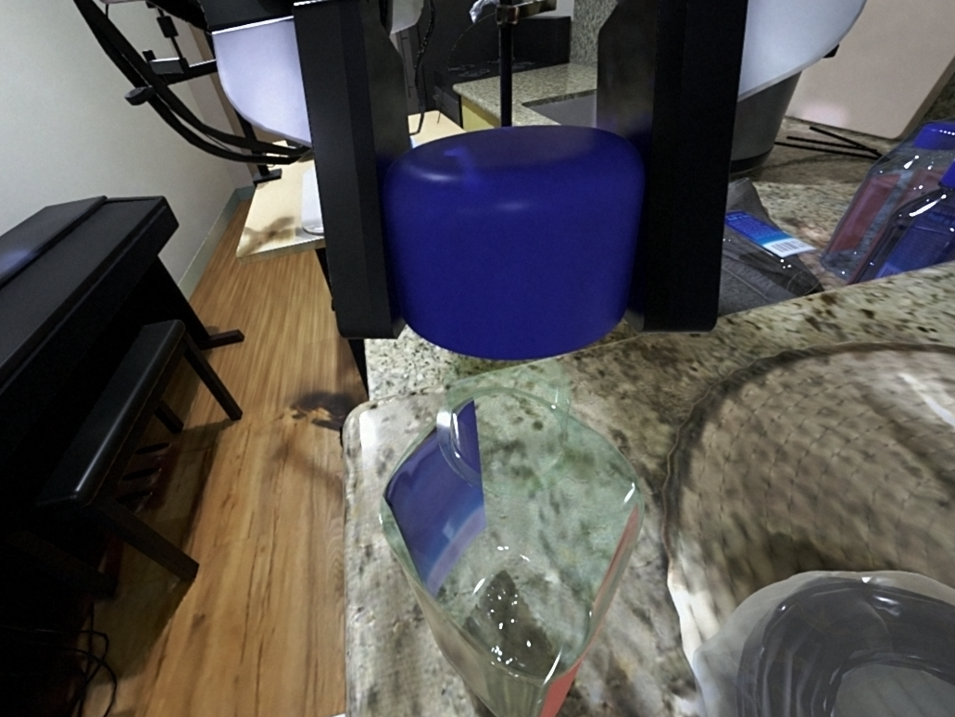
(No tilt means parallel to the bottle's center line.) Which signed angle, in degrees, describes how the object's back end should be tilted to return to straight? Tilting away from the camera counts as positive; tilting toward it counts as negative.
-6°
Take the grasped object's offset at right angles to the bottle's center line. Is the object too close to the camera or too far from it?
Too close
